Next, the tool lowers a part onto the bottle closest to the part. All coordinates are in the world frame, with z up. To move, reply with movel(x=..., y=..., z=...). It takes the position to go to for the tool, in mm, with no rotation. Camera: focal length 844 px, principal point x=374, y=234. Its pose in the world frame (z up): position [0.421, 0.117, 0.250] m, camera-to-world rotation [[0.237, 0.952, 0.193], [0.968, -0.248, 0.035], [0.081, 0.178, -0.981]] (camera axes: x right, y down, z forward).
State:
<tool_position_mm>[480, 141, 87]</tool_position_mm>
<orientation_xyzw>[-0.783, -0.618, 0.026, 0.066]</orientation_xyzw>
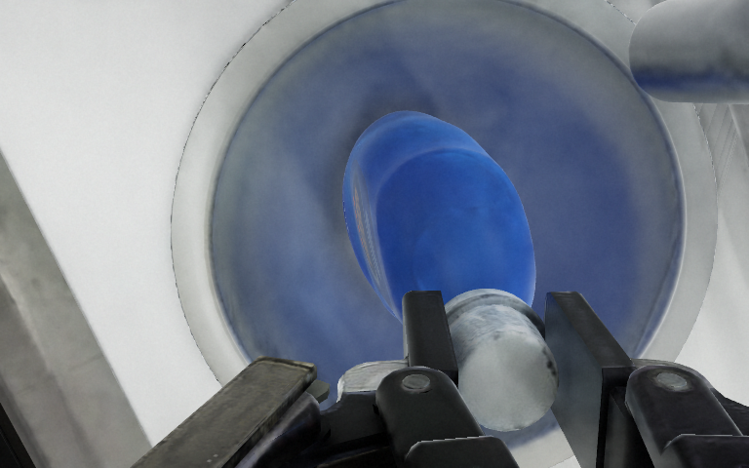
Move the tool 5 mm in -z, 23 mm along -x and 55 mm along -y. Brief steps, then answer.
Now at [480, 141, 87]
Move by [-23, -55, -5]
x: 480 - 23 = 457
y: 141 - 55 = 86
z: 87 - 5 = 82
Final answer: movel(x=457, y=86, z=82)

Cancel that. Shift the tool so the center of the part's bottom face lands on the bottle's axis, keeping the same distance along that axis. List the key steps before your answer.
Now at [480, 141, 87]
Move by [-6, 5, 0]
x: 480 - 6 = 474
y: 141 + 5 = 146
z: 87 + 0 = 87
Final answer: movel(x=474, y=146, z=87)
